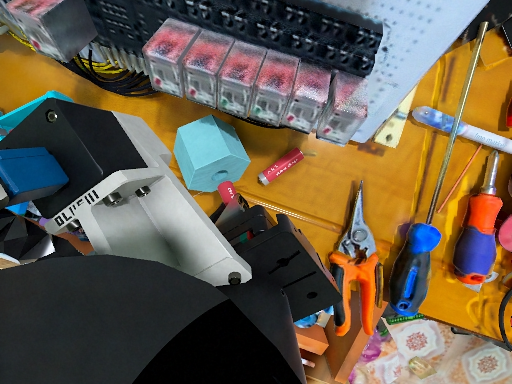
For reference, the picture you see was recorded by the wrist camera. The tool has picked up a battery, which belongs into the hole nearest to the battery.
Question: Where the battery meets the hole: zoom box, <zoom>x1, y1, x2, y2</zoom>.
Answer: <zoom>160, 140, 260, 240</zoom>
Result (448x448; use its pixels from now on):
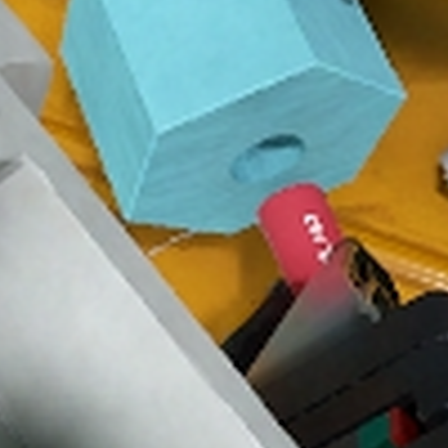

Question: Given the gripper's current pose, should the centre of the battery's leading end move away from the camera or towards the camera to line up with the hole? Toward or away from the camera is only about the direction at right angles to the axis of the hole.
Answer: Towards

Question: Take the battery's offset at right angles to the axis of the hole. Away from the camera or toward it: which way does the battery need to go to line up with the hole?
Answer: toward

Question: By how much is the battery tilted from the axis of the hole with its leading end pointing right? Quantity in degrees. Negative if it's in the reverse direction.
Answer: -1
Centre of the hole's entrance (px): (268, 159)
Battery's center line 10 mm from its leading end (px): (306, 240)
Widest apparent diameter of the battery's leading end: 70 px
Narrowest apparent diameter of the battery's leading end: 28 px
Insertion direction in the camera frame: [-0.42, -0.84, 0.33]
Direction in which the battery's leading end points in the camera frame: [-0.43, -0.85, 0.31]
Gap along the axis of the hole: 5.3 mm
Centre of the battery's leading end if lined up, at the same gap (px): (278, 181)
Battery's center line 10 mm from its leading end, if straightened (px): (306, 240)
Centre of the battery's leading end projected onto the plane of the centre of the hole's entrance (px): (277, 177)
